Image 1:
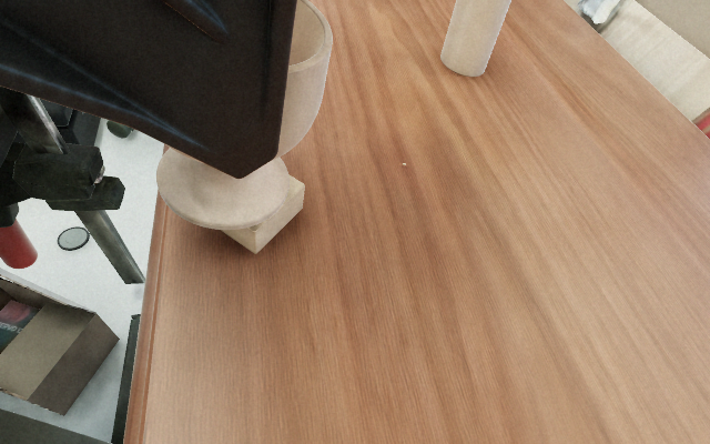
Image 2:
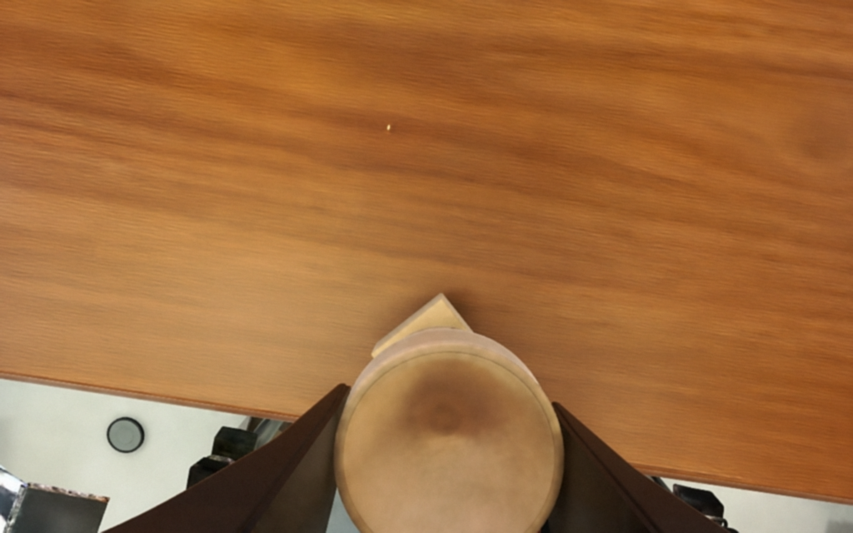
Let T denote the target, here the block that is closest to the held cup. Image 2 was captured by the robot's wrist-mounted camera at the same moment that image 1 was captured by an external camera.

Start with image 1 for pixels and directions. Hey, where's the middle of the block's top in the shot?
[250, 186]

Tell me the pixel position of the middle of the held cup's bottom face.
[226, 181]

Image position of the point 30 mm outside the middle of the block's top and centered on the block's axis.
[247, 119]

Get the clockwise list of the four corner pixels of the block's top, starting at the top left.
[188, 188], [246, 146], [306, 184], [254, 232]

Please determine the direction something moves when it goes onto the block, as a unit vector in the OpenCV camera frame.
[-0.19, 0.59, 0.79]

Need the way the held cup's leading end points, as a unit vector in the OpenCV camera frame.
[-0.28, 0.58, 0.76]

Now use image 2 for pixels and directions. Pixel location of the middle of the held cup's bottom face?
[441, 393]

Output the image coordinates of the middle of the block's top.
[433, 361]

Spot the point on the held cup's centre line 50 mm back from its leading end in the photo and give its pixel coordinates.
[447, 448]

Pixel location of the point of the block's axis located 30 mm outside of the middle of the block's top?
[432, 391]

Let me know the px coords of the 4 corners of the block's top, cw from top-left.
[369, 354], [441, 297], [498, 368], [425, 424]

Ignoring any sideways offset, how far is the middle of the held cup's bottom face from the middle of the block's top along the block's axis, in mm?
6.7 mm

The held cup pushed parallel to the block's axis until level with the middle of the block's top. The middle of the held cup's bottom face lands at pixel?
[441, 386]

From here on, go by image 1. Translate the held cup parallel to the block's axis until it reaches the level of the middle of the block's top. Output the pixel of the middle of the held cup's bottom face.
[228, 194]

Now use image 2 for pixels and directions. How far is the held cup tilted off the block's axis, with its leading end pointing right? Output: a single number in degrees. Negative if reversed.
-1.1

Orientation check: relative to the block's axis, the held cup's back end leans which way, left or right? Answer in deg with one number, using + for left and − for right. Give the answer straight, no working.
-1.1

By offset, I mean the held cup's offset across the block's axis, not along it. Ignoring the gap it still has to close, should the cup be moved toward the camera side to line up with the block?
Yes

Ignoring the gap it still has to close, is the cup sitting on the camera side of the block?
No

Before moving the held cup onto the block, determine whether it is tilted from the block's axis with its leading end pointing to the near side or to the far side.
far side

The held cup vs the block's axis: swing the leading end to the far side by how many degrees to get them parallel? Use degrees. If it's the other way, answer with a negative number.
-5.1

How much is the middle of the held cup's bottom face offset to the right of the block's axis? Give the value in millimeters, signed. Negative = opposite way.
2.5
